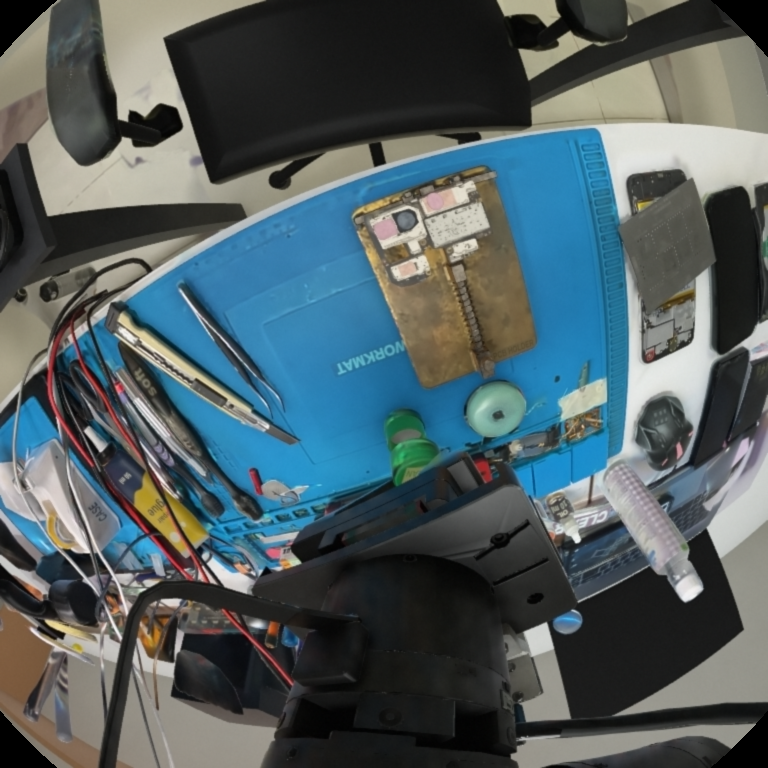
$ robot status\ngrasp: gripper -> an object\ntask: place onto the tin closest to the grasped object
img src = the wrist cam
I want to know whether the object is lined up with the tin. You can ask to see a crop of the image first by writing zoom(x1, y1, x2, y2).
zoom(350, 380, 460, 490)
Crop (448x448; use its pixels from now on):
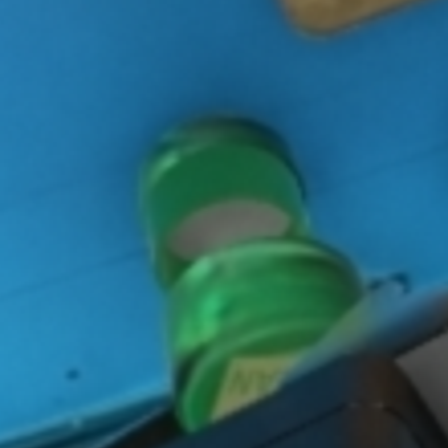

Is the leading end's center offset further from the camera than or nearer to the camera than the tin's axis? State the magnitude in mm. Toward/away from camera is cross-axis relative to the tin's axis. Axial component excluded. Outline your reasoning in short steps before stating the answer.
Leading end at [265, 313], tin at [234, 259]
Gap along the axis ≈ 24.3 mm
Pushed straight on, it lands at [242, 214]
Its miss has a component of 42.2 px nearer to the camera
Scale that way ≈ 4.95 px/mm
Offset = 42.2 / 4.95 = 8.5 mm
Answer: 8.5 mm nearer

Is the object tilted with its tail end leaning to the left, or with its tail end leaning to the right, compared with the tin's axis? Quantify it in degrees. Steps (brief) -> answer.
Leading end at [265, 313]
10 mm back along its center line: [276, 363]
If it were straight, that would be at [275, 360]
The difference has a component of 0.2 px to the right
At about 7.27 px/mm, that's 0.2 / 7.27 = 0.0 mm
Its tail end leans asin(0.0 / 10) = 0° that way
Answer: 0°

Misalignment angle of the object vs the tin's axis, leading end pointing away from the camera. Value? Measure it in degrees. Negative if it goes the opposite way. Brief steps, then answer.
If it were straight, the object would be seen about 41° from end-on
It's seen about 45° from end-on
Its tail end leans 45 - 41 = 4° further from the camera, so its leading end points nearer to the camera
Answer: -4
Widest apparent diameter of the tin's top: 165 px
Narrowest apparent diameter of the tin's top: 127 px
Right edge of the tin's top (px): [315, 241]
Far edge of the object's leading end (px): [279, 381]
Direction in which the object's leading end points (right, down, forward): [-0.09, -0.53, 0.84]
